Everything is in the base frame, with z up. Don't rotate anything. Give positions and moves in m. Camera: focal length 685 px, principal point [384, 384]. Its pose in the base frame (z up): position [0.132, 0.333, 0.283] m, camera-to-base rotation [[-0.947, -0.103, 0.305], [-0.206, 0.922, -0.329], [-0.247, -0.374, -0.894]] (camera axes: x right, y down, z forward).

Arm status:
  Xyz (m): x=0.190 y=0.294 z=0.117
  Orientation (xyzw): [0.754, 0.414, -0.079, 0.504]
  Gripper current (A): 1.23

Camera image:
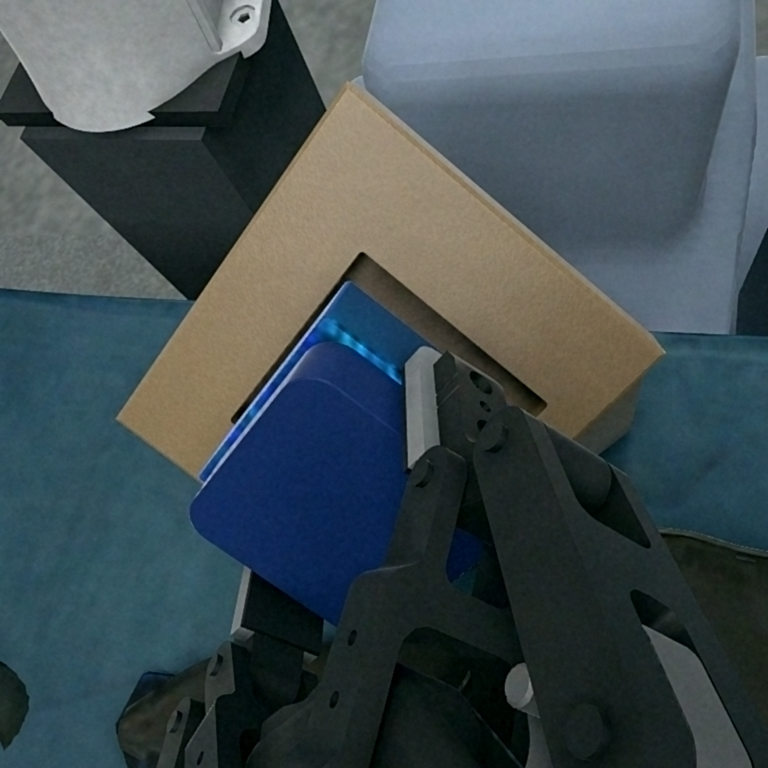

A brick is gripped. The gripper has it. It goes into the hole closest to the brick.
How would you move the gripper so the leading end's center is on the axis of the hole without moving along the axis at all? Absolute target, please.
x=0.190 y=0.294 z=0.117
